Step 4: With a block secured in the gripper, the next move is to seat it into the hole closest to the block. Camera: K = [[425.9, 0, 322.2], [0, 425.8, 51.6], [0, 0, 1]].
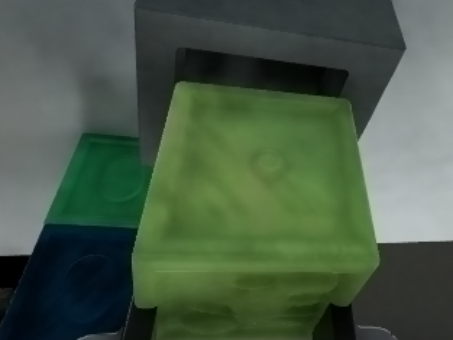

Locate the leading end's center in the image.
(254, 141)
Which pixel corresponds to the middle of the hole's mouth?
(253, 113)
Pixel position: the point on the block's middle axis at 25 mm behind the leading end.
(251, 207)
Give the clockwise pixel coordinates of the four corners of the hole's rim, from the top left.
(175, 45), (350, 70), (311, 163), (170, 151)
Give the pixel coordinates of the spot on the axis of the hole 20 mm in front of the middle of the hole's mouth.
(250, 161)
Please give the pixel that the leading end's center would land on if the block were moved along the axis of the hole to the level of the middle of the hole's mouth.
(256, 119)
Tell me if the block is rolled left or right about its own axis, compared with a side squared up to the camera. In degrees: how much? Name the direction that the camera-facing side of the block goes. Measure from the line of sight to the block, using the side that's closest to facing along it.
right, 7°
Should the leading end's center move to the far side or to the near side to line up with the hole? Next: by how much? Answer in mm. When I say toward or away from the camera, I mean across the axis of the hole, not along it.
near side, 2.9 mm
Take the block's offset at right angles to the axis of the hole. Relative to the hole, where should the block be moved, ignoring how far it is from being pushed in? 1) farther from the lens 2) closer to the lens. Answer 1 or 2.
2
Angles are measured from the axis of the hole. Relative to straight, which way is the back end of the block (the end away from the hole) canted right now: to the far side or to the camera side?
Camera side
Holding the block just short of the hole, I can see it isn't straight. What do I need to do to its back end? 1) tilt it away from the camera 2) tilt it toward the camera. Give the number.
1
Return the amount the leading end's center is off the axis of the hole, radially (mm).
3.1 mm
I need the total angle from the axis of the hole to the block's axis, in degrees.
2°
